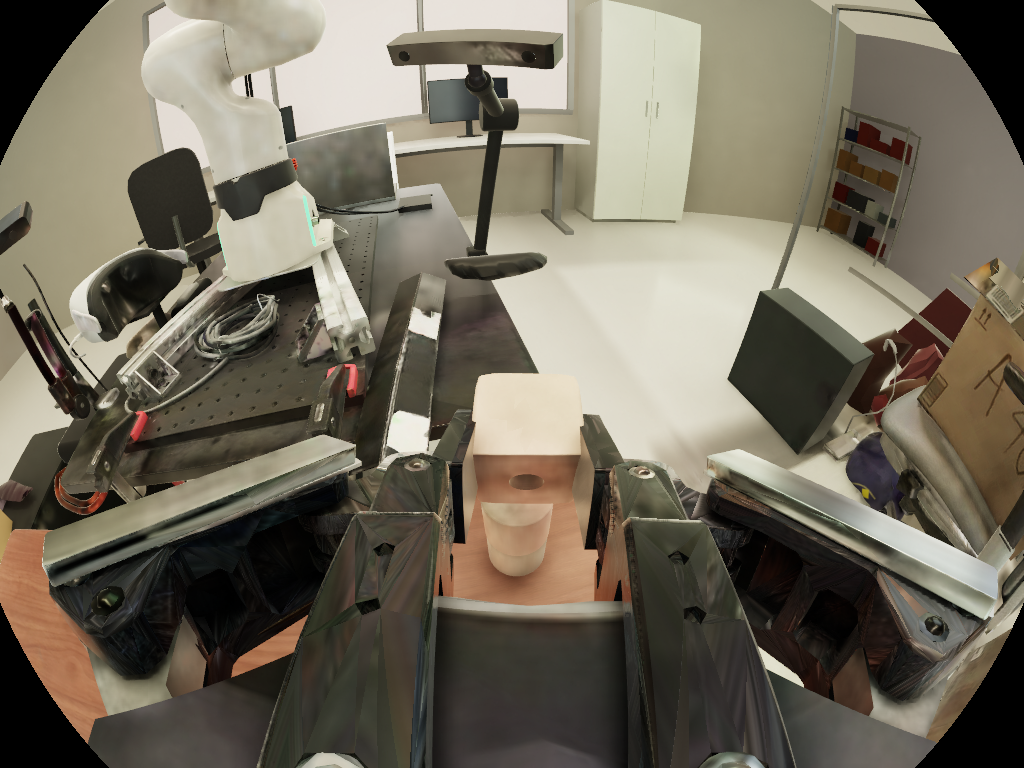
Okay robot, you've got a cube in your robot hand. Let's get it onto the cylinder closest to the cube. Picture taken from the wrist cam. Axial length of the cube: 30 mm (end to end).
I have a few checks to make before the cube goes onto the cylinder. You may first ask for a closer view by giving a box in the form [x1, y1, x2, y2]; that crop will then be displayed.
[390, 350, 640, 600]
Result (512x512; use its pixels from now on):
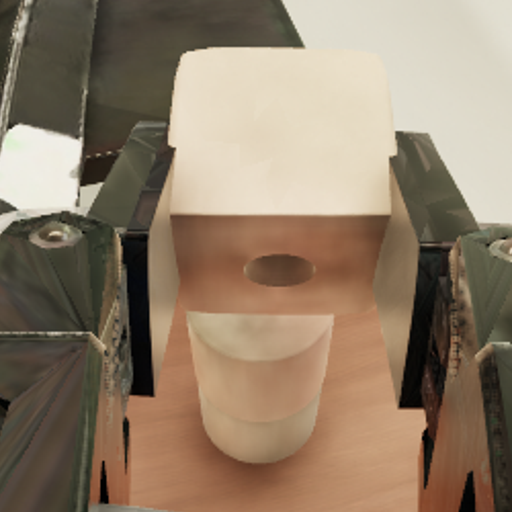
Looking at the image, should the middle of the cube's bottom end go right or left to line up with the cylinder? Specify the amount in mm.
3.0 mm left
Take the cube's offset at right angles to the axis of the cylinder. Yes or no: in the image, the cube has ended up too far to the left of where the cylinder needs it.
No
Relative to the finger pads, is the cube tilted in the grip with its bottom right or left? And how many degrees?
0.4° right
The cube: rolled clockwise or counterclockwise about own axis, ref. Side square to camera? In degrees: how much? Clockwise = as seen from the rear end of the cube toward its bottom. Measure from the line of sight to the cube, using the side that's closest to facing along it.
1.9° counterclockwise
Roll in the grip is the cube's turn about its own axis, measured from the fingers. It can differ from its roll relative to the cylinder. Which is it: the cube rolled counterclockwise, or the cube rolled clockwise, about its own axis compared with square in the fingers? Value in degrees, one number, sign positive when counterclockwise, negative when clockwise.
+1.3
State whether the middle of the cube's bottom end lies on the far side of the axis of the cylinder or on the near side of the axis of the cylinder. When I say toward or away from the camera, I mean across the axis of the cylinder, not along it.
Near side
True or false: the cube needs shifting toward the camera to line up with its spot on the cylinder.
False
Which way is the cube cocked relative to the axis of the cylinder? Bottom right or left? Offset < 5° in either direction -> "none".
none
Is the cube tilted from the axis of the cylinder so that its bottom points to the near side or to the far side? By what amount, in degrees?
7.4° to the far side
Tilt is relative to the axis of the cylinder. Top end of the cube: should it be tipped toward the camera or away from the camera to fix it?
away
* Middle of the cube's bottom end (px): [278, 237]
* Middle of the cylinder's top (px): [260, 294]
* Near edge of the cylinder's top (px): [259, 362]
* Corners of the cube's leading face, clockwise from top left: [191, 165], [364, 167], [374, 316], [179, 313]
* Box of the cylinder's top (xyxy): [183, 234, 336, 362]
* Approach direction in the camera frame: [0.01, 0.76, 0.65]
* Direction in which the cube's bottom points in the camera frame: [0.01, 0.67, 0.75]
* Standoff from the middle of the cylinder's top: 25.0 mm
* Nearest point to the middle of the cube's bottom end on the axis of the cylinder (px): [259, 213]
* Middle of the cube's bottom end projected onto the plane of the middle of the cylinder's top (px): [275, 317]
